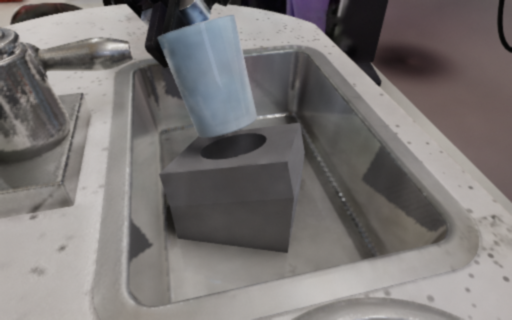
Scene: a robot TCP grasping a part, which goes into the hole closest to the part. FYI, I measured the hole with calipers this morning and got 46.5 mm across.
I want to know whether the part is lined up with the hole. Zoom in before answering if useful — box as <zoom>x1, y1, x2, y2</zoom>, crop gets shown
<zoom>140, 10, 360, 230</zoom>
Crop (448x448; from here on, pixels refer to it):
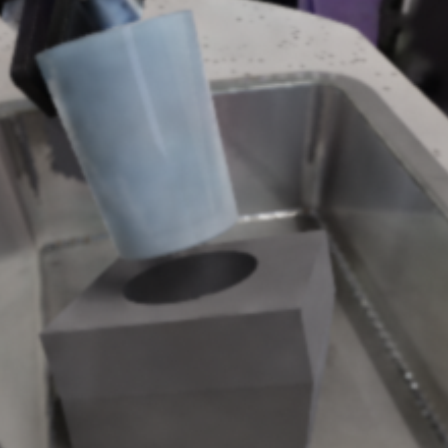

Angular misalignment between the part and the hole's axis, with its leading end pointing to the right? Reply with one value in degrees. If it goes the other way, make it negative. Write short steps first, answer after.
Leading end at [178, 236]
50 mm back along its center line: [130, 84]
If it were straight, that would be at [140, 81]
The difference has a component of 10.9 px to the left
At about 3.29 px/mm, that's 10.9 / 3.29 = 3.3 mm
Its tail end leans asin(3.3 / 50) = 4° that way, so its leading end points to the right
Final answer: 4

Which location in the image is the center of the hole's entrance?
[189, 275]

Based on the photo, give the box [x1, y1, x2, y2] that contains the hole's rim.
[122, 250, 257, 304]

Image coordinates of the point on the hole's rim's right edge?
[256, 259]

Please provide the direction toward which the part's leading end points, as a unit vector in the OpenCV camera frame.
[0.27, 0.90, 0.33]

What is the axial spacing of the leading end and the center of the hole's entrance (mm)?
13.9 mm

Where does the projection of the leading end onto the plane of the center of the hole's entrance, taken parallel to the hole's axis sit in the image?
[188, 275]

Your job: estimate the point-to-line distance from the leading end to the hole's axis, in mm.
0.8 mm
